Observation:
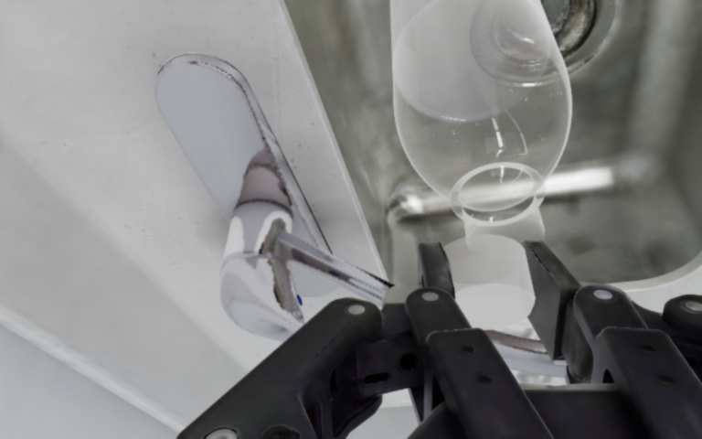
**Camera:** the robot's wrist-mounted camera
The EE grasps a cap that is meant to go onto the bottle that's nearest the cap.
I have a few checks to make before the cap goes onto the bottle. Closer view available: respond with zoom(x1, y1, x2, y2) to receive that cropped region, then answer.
zoom(340, 100, 620, 380)
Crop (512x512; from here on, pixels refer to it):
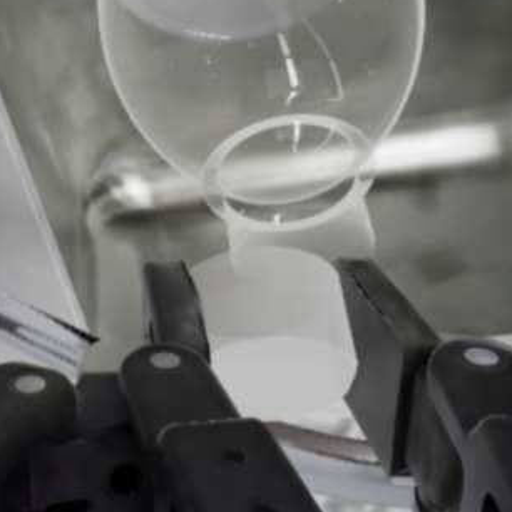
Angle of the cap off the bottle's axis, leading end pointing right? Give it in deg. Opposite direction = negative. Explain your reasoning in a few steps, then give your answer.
Leading end at [254, 295]
10 mm back along its center line: [262, 344]
If it were straight, that would be at [262, 343]
The difference has a component of 0.2 px left
At about 5.96 px/mm, that's 0.2 / 5.96 = 0.0 mm
Its rear end leans asin(0.0 / 10) = 0° that way
Answer: 0
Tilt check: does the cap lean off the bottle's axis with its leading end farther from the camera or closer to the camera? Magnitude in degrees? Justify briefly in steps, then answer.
If it were straight, the cap would be seen about 56° from end-on
It's seen about 58° from end-on
Its rear end leans 58 - 56 = 2° farther from the camera, so its leading end points closer to the camera
Answer: 2° closer
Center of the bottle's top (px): [288, 181]
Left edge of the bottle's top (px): [203, 196]
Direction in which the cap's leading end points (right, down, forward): [0.03, -0.79, 0.61]
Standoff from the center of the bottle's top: 27.1 mm
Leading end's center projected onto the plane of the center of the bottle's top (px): [237, 180]
